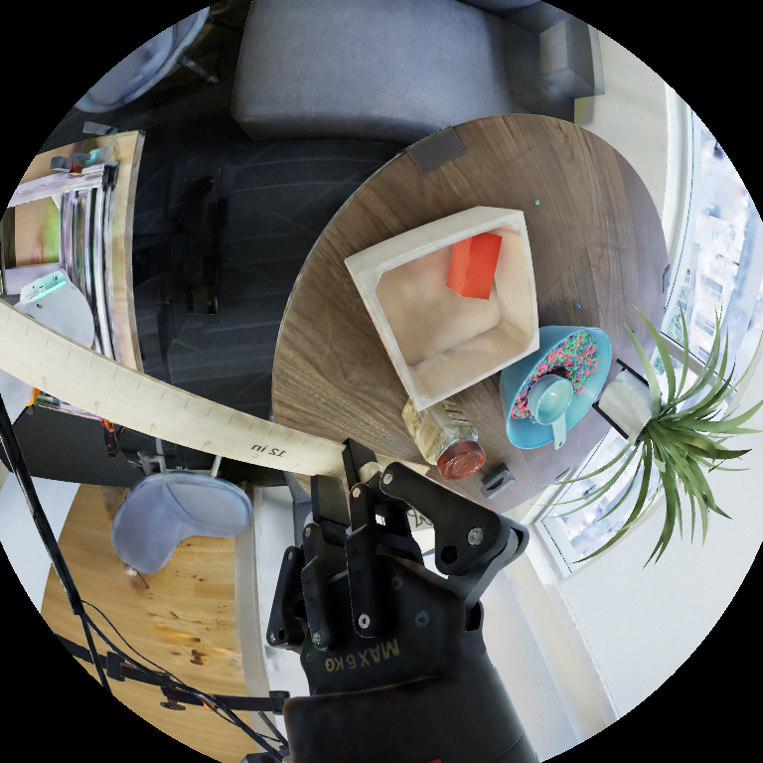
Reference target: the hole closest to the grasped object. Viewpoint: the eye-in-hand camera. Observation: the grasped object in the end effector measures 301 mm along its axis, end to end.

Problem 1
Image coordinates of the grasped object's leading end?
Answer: (416, 478)

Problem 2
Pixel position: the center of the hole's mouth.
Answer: (495, 485)

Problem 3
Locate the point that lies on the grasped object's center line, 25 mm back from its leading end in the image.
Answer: (400, 476)

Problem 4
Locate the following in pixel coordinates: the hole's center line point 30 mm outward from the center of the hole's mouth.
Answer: (490, 484)

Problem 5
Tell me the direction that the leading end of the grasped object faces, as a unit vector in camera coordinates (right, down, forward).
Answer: [0.59, 0.35, 0.73]

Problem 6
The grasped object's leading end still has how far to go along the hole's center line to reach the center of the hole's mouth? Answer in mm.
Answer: Hard to tell from nearly end-on: probably 237 to 285 mm. A look from the side would settle it.

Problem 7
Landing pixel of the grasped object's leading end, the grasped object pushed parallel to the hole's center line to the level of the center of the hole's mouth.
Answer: (492, 487)

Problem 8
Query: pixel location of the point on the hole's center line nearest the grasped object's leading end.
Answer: (421, 474)

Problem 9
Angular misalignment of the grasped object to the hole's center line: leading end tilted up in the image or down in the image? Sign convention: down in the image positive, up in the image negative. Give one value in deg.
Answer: 0

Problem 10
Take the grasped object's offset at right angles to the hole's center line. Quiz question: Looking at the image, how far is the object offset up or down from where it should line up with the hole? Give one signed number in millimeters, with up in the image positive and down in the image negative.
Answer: -3.2 mm

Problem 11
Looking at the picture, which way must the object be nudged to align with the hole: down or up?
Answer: Up
